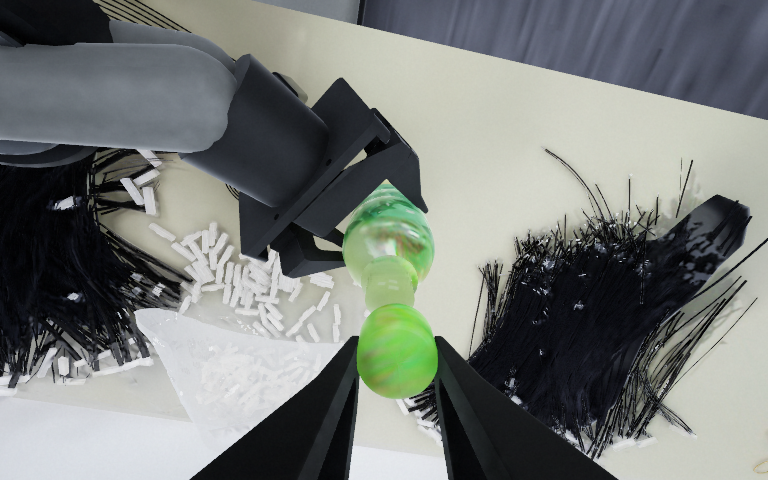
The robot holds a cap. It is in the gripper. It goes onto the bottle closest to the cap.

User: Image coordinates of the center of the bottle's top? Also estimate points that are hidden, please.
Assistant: x=389, y=300

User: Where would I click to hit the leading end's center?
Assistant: x=396, y=337

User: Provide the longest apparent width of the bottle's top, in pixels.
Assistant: 50 px

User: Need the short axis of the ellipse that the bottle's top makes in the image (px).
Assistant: 42 px

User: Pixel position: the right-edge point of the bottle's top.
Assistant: x=415, y=299

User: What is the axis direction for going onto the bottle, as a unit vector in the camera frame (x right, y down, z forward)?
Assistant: [0.02, -0.38, 0.93]

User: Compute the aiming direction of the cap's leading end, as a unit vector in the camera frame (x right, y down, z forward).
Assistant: [0.02, -0.12, 0.99]

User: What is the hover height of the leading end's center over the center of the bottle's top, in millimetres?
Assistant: 22.9 mm

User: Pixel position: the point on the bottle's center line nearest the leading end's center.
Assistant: x=390, y=331

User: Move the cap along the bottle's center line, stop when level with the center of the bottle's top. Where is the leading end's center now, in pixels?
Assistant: x=394, y=305

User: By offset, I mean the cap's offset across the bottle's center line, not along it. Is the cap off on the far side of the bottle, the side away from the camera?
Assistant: Yes

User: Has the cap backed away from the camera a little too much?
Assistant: Yes

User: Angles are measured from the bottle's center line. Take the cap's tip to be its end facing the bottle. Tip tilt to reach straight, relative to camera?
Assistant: 15° toward the camera.

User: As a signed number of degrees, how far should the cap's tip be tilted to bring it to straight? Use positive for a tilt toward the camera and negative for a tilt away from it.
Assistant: +15°
